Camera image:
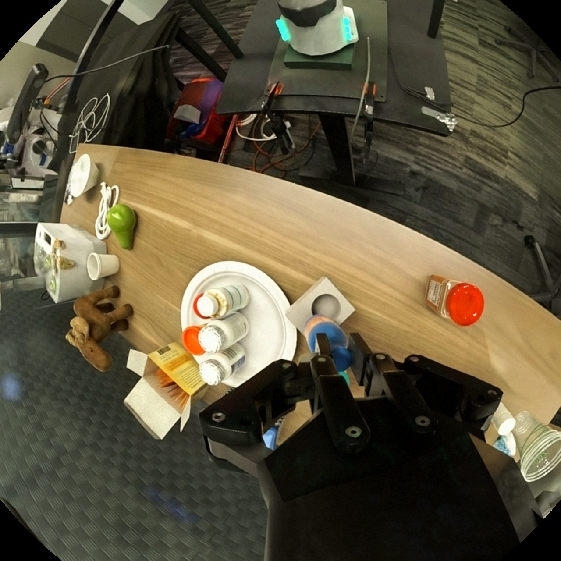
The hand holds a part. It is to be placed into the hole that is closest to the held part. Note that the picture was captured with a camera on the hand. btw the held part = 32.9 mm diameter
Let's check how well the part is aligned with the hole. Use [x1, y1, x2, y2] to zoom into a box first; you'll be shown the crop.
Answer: [280, 260, 400, 380]
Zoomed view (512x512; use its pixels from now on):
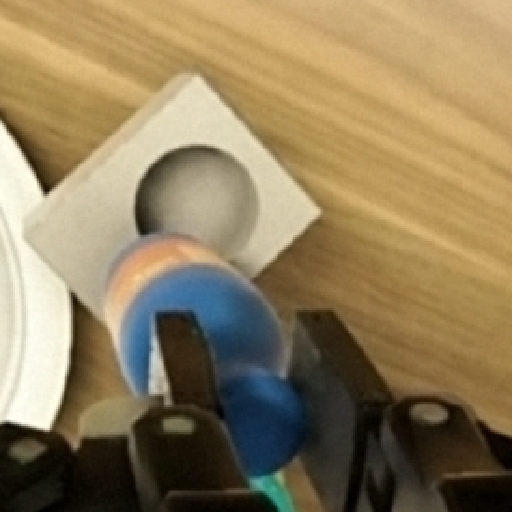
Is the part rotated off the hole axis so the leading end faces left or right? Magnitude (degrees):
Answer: 0°
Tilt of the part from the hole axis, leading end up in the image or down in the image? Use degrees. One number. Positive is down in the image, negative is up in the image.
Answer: 1
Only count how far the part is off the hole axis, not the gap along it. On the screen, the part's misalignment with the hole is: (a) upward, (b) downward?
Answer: (b) downward
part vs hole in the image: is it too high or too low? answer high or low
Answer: low
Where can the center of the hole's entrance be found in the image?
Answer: (196, 208)
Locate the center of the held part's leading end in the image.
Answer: (166, 294)
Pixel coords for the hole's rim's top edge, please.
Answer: (197, 143)
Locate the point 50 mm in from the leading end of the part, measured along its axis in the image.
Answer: (197, 341)
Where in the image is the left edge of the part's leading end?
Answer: (101, 295)
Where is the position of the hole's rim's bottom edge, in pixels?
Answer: (195, 271)
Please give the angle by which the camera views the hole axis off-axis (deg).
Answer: 12°
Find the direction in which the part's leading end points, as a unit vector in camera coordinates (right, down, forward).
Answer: [0.03, 0.00, 1.00]
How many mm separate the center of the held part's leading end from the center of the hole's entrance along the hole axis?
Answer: Can't tell exactly from nearly end-on: roughly 0 to 23 mm. A side view would settle it.
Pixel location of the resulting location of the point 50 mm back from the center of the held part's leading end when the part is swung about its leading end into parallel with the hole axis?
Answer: (197, 345)
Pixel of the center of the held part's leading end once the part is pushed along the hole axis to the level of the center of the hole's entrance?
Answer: (159, 283)
